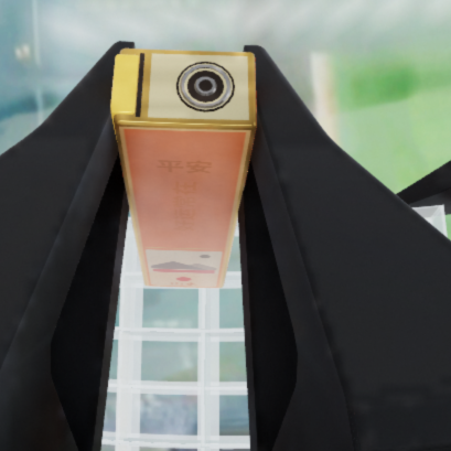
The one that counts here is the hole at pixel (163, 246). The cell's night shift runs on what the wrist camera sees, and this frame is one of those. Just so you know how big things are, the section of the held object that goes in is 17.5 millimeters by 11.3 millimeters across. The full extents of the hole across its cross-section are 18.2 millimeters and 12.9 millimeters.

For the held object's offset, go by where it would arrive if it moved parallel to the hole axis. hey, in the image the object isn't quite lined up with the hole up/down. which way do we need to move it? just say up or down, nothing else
up
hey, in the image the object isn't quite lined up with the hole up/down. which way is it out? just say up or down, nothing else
down
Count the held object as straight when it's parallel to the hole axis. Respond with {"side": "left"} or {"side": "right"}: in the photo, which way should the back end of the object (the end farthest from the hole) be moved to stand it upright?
{"side": "left"}
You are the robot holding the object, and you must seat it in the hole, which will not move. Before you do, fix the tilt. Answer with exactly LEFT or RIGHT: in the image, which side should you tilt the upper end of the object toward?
LEFT
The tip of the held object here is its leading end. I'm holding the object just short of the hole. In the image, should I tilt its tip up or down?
Up
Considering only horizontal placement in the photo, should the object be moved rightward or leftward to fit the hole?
It should be moved leftward.
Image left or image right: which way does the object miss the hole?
Image right
